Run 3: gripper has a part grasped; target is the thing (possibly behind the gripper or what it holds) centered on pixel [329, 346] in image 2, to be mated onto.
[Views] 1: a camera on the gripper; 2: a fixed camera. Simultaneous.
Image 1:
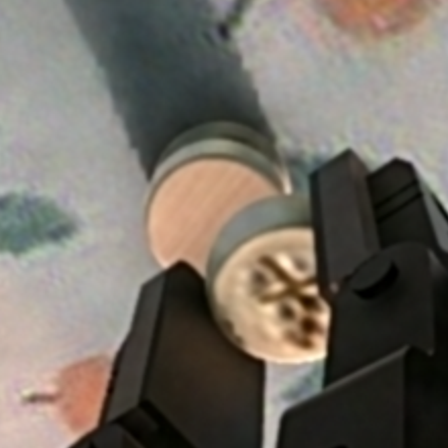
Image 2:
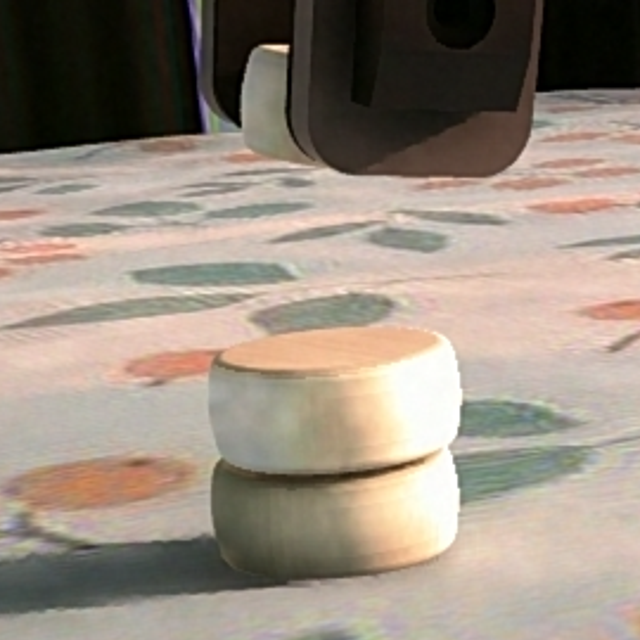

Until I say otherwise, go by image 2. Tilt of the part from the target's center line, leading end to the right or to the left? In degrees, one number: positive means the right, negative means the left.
-11
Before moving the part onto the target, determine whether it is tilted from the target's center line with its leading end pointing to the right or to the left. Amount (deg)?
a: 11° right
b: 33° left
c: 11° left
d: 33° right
c
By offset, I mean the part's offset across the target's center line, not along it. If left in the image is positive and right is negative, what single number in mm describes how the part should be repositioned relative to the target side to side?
+5 mm
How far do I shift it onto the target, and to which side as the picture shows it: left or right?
5 mm to the left
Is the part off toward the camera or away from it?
away
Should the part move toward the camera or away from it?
toward
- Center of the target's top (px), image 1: (214, 222)
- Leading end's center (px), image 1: (289, 261)
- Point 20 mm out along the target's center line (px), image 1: (205, 264)
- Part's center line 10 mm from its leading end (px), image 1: (292, 297)
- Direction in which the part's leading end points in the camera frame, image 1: [-0.08, -0.46, 0.89]
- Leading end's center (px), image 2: (360, 163)
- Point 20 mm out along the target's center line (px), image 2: (311, 134)
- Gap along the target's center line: 16 mm
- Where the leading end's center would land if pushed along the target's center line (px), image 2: (373, 323)
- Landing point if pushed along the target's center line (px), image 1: (289, 228)
